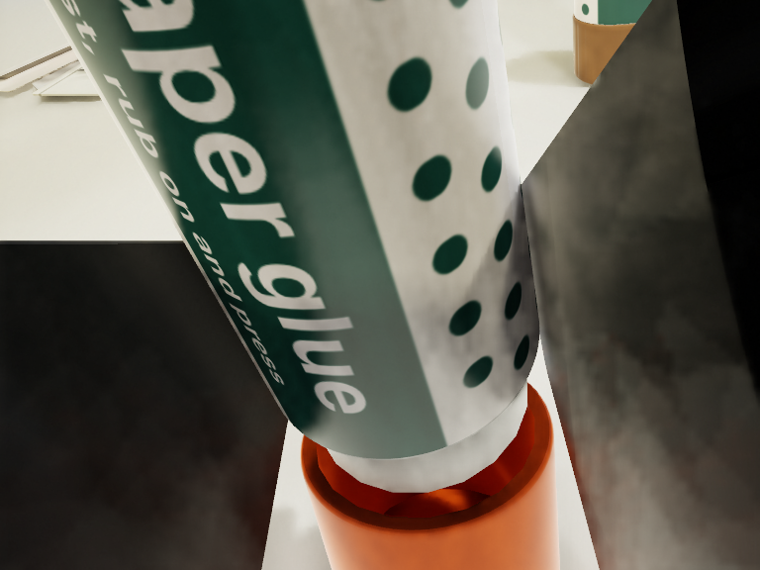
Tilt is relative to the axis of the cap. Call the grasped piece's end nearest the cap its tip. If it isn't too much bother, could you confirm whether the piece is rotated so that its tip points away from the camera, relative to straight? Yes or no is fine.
Yes

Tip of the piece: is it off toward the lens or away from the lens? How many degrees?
Away from the lens, 14°

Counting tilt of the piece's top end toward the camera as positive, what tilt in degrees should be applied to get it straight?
-14°

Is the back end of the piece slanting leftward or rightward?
It slants leftward.

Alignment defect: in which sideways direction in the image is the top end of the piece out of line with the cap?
Left

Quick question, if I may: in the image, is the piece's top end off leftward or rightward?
It is off 5° leftward.
